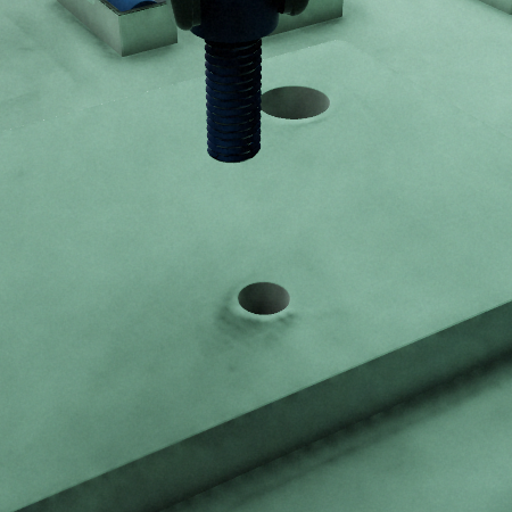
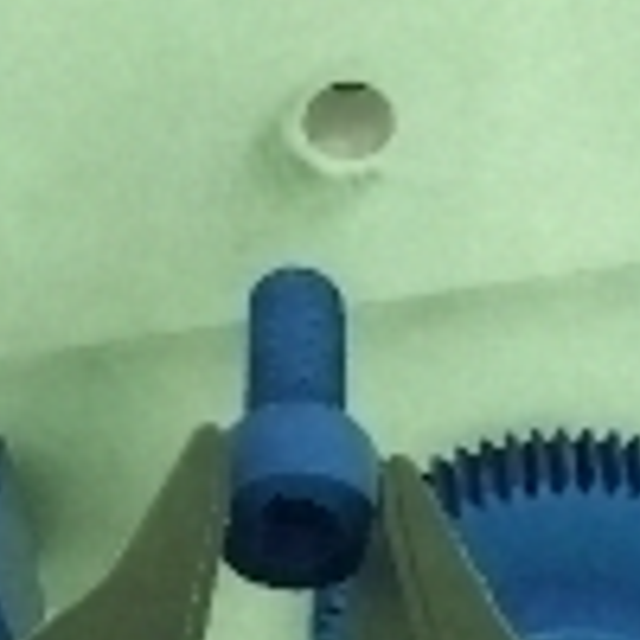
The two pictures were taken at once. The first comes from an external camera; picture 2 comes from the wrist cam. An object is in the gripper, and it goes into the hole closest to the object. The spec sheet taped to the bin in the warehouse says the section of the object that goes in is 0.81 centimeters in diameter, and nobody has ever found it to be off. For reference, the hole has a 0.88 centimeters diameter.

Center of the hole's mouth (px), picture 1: [264, 297]
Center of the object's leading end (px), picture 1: [233, 150]
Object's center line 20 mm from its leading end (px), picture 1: [232, 25]
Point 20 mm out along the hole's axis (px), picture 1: [265, 201]
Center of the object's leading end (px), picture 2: [296, 304]
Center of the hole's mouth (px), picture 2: [349, 122]
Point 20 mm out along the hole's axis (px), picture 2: [353, 237]
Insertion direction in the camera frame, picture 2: [-0.03, -0.63, 0.78]
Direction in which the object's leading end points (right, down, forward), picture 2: [-0.04, -0.63, 0.77]
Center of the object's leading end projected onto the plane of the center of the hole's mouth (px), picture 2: [297, 121]
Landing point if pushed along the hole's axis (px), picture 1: [236, 303]
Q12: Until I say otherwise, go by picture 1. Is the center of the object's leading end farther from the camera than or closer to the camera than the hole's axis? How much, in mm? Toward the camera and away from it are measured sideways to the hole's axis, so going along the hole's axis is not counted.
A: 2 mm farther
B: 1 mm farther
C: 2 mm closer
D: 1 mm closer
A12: C
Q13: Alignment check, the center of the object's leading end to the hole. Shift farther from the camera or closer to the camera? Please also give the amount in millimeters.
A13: Farther, 2 mm
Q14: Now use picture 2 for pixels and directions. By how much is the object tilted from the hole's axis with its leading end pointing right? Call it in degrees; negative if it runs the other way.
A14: 0
